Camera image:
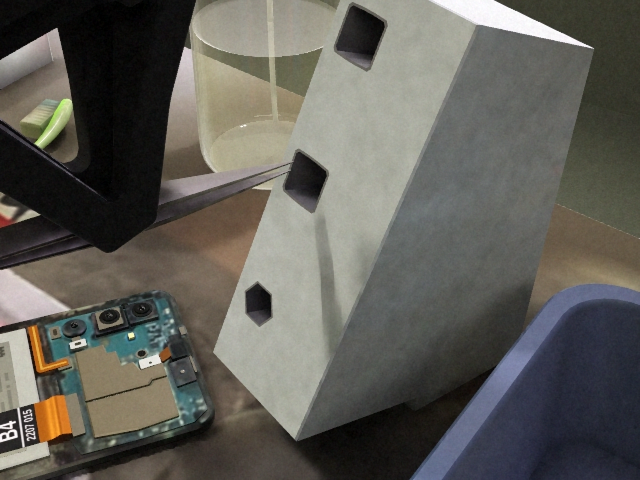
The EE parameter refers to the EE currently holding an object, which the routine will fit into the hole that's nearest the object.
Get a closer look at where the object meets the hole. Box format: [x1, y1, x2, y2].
[200, 80, 360, 240]
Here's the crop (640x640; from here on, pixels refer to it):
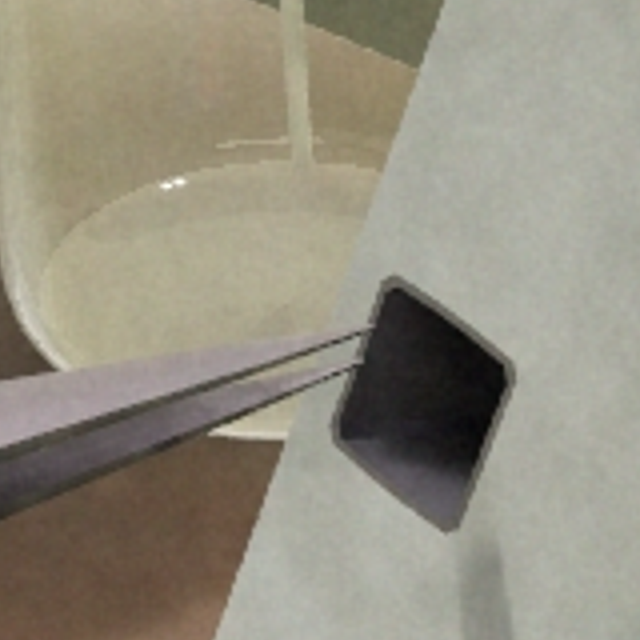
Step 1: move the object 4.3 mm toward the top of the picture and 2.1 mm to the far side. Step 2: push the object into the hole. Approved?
Not yet. That move goes the wrong way. Swing the object's rear end 12° toward the top of the picture and 6° to the near side, pivoting on its leading end. Turn it 8° counterclockwise, as seen from its rear end. Move the object 4.3 mm toward the bottom of the picture and 2.1 mm to the far side. Then push it straight in.
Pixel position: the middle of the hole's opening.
(420, 403)
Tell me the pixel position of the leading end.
(367, 344)
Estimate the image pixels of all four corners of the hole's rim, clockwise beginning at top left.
(391, 278), (513, 368), (449, 530), (333, 436)
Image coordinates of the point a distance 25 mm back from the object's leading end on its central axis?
(70, 428)
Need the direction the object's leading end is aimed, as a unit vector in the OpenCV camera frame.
[0.74, -0.27, 0.61]
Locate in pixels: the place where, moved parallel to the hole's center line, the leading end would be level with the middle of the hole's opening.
(439, 342)
